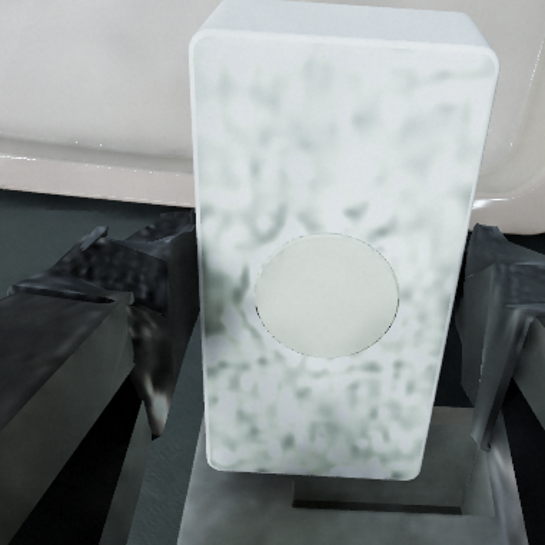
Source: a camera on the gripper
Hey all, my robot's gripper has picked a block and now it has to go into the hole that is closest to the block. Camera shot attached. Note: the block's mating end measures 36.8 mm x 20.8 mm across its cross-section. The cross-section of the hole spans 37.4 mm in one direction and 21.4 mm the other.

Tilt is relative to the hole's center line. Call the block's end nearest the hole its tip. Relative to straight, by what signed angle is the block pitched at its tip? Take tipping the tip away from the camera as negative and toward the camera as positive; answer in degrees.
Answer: +4°

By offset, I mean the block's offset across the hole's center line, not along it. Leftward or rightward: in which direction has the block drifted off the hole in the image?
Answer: Leftward

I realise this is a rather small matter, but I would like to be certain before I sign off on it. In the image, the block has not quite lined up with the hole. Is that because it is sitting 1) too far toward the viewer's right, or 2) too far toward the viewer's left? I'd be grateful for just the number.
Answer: 2

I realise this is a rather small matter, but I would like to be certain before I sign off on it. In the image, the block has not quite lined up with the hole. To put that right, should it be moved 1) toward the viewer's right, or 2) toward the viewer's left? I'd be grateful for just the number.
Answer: 1

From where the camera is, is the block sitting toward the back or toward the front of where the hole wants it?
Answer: back

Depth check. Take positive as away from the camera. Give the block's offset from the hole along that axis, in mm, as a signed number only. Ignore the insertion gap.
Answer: +2

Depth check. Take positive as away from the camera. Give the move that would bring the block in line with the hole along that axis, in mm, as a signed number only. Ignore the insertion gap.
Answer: -2
